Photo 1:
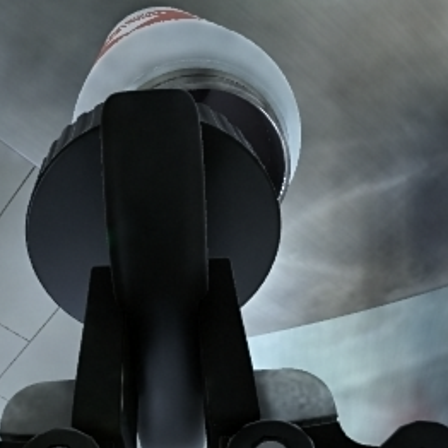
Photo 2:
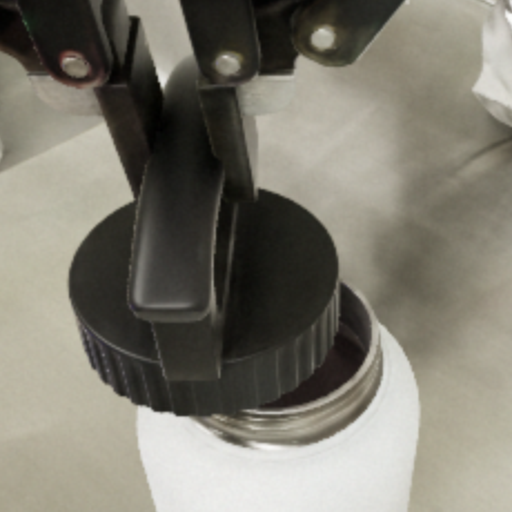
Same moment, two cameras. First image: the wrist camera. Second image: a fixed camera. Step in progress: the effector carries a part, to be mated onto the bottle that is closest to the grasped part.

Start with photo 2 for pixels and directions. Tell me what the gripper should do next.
Move the part 17.0 mm right and 1.9 mm farther from the camera. Then slide it straight on.
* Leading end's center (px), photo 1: (150, 205)
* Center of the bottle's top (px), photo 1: (201, 175)
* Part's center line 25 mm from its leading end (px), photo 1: (154, 247)
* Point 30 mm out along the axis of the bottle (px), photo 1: (216, 216)
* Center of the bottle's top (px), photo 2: (278, 330)
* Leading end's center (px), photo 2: (215, 316)
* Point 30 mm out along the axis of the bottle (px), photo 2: (274, 257)
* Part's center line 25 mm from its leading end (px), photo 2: (206, 252)
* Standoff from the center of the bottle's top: 10.9 mm
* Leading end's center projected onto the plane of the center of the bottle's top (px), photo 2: (219, 341)
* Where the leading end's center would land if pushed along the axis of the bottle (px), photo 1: (149, 191)
